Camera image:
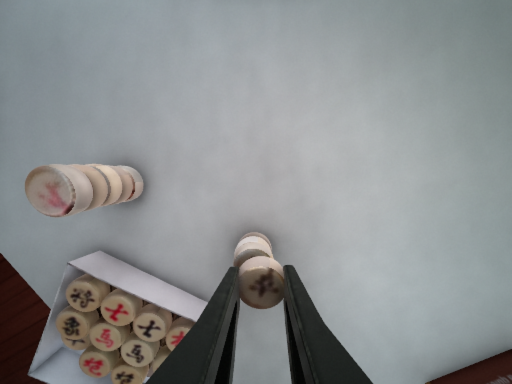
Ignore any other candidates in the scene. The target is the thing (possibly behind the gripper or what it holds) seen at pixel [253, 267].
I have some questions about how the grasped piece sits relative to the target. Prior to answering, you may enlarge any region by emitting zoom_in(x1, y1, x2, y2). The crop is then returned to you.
zoom_in(200, 230, 300, 330)
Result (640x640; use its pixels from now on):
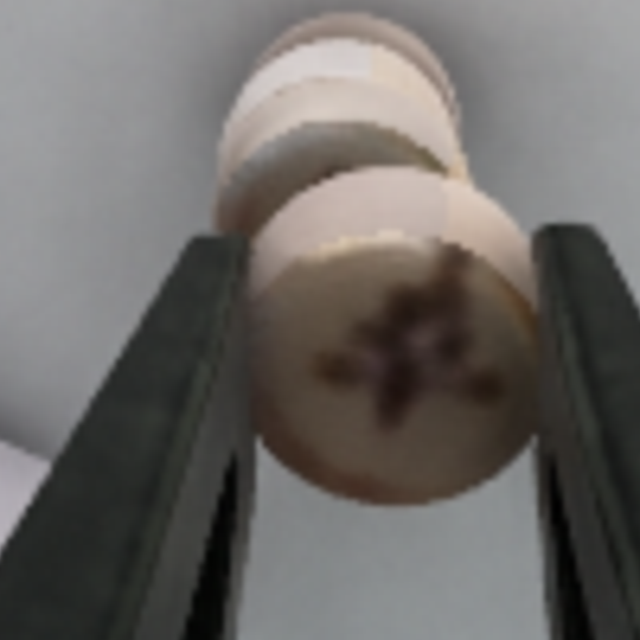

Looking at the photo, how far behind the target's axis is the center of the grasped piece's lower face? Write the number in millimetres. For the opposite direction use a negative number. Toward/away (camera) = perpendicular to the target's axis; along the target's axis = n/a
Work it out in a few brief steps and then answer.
Leading end at [393, 293], target at [341, 241]
Gap along the axis ≈ 11.8 mm
Pushed straight on, it lands at [392, 215]
Its miss has a component of 28.0 px toward the viewer
Scale that way ≈ 9.34 px/mm
Offset = 28.0 / 9.34 = 3.0 mm
=> -3.0

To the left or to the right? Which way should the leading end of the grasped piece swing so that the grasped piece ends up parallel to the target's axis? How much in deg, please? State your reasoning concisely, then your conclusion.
Leading end at [393, 293]
10 mm back along its center line: [392, 379]
If it were straight, that would be at [393, 374]
The difference has a component of 1.0 px to the left
At about 12.76 px/mm, that's 1.0 / 12.76 = 0.1 mm
Its rear end leans asin(0.1 / 10) = 1° that way, so its leading end points to the right
=> 1° left

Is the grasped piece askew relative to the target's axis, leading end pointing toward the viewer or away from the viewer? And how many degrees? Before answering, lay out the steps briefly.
If it were straight, the grasped piece would be seen about 35° from end-on
It's seen about 38° from end-on
Its rear end leans 38 - 35 = 3° away from the viewer, so its leading end points toward the viewer
=> 3° toward
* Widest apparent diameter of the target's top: 261 px
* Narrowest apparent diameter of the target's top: 236 px
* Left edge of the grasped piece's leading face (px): [244, 285]
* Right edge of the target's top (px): [473, 247]
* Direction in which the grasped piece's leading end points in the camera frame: [0.04, -0.21, 0.98]
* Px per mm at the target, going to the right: 10.2
